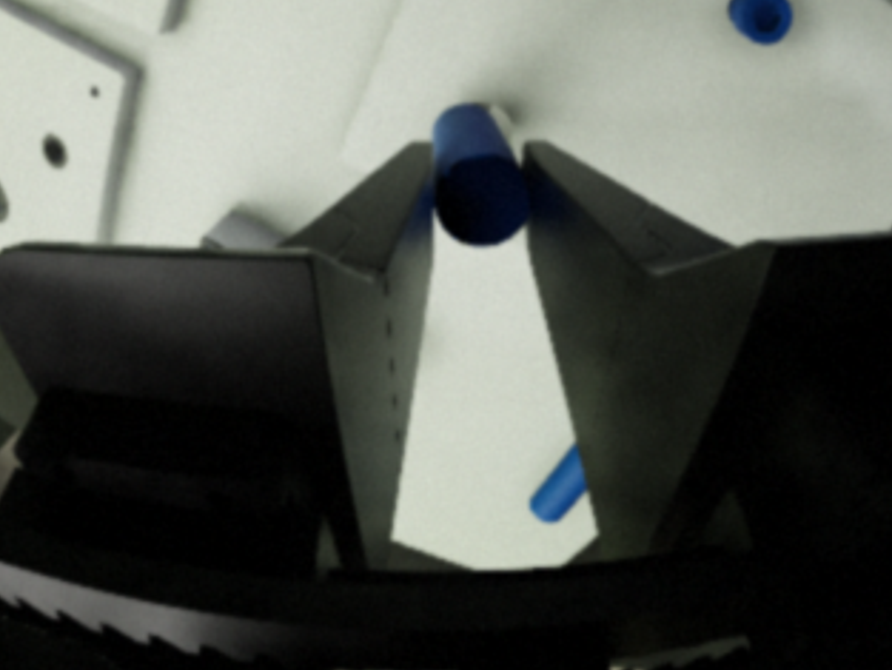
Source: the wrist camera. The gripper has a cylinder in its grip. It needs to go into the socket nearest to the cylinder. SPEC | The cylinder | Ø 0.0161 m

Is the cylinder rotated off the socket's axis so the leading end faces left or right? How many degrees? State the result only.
Left, 8°
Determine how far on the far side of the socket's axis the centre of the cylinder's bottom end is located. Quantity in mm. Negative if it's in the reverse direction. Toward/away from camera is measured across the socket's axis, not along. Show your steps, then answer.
Leading end at (465, 136), socket at (480, 135)
Gap along the axis ≈ 7.5 mm
Pushed straight in, it lands at (468, 127)
Its miss has a component of 4.4 px toward the camera
Scale that way ≈ 3.8 px/mm
Offset = 4.4 / 3.8 = 1.2 mm
Final answer: -1.2
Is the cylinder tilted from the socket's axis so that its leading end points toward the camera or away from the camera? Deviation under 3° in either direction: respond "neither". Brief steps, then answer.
Leading end at (465, 136)
30 mm back along its center line: (474, 170)
If it were straight, that would be at (446, 184)
The difference has a component of 20.8 px toward the camera
At about 4.79 px/mm, that's 20.8 / 4.79 = 4.3 mm
Its rear end leans asin(4.3 / 30) = 8° that way, so its leading end points away from the camera
Final answer: Away
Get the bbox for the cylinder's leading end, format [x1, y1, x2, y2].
[431, 102, 498, 168]
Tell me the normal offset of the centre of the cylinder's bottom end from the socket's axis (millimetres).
3.6 mm
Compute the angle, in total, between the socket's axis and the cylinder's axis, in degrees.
12°
